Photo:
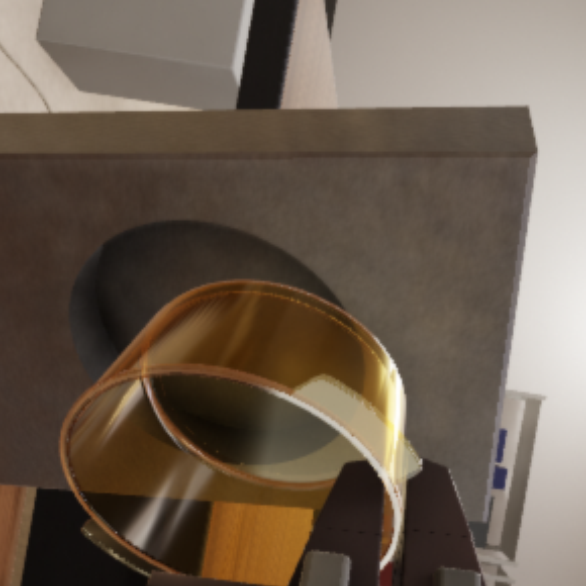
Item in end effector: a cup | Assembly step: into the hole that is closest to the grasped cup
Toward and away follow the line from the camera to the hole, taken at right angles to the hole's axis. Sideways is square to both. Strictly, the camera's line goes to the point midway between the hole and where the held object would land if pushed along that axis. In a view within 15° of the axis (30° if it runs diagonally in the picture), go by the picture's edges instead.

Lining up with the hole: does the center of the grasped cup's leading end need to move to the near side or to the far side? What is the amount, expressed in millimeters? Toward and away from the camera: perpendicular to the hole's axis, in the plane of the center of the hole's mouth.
0 mm
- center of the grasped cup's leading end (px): [272, 396]
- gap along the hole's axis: 4 mm
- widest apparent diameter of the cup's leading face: 273 px
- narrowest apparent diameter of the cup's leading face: 194 px
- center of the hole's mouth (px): [216, 361]
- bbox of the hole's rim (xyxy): [70, 220, 364, 465]
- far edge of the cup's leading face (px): [235, 471]
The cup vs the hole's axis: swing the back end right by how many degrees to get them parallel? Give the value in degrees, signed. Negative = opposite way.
+1
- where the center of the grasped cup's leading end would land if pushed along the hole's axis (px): [275, 387]
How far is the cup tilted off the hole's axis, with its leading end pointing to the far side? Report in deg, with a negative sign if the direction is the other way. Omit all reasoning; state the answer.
-1
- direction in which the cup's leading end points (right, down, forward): [0.17, -0.66, 0.73]
